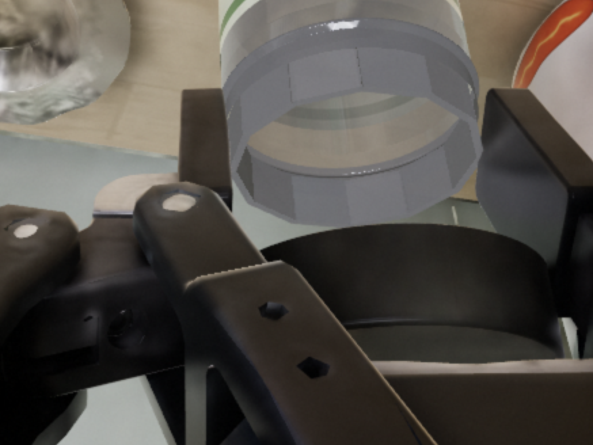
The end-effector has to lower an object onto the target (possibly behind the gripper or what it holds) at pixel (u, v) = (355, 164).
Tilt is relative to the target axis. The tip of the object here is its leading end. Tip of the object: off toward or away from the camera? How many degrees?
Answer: Toward, 6°
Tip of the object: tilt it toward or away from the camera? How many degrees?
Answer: Away, 6°
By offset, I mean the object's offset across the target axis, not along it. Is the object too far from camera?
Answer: No
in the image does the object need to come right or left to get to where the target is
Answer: left
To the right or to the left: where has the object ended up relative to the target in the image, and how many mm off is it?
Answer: To the right, 0.7 mm
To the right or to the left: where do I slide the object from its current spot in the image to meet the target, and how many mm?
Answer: To the left, 0.7 mm
